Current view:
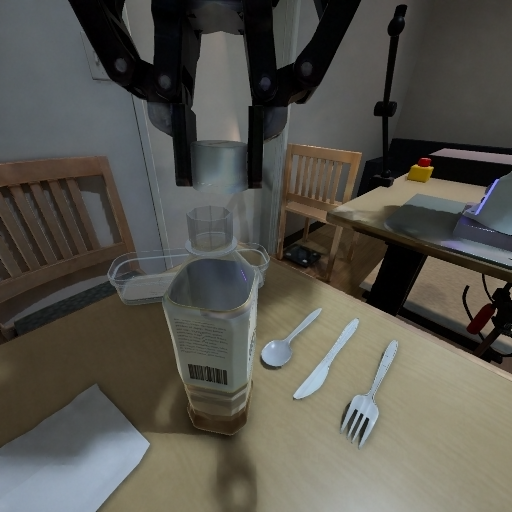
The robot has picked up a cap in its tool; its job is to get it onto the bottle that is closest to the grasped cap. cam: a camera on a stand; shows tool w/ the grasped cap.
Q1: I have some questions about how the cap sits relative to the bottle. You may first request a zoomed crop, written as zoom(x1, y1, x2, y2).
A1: zoom(160, 120, 270, 230)
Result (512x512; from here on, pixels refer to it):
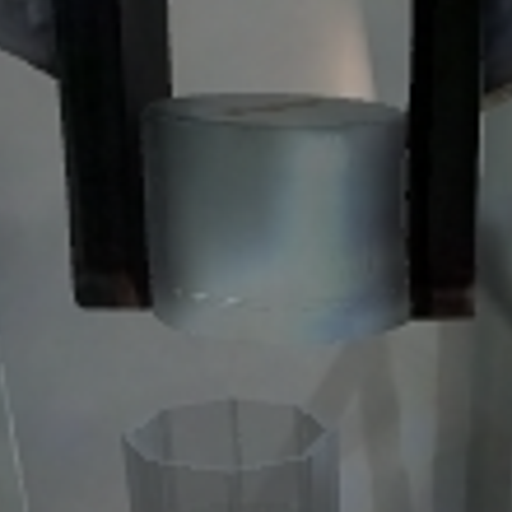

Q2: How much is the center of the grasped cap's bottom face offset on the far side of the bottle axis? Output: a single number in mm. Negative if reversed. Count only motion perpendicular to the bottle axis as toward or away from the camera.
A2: 2.2

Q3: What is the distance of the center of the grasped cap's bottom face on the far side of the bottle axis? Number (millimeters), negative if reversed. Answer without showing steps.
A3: 2.2

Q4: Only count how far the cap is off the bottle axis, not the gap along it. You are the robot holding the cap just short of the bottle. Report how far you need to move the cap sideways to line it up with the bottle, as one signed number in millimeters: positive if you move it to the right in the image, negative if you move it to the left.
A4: -7.6 mm

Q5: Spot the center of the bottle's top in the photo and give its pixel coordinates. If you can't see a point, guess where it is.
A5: (231, 430)

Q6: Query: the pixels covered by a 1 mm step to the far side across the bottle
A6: 2.9

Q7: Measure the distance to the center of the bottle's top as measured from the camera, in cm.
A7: 14.1 cm

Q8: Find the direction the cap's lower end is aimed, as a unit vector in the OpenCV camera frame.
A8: [-0.04, 0.85, 0.53]

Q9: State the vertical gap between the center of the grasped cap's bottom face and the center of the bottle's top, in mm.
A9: 15.0

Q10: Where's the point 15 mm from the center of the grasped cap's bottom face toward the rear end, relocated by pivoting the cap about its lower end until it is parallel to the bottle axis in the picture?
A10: (283, 171)

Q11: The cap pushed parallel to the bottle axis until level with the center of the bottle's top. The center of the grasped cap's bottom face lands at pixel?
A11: (292, 422)
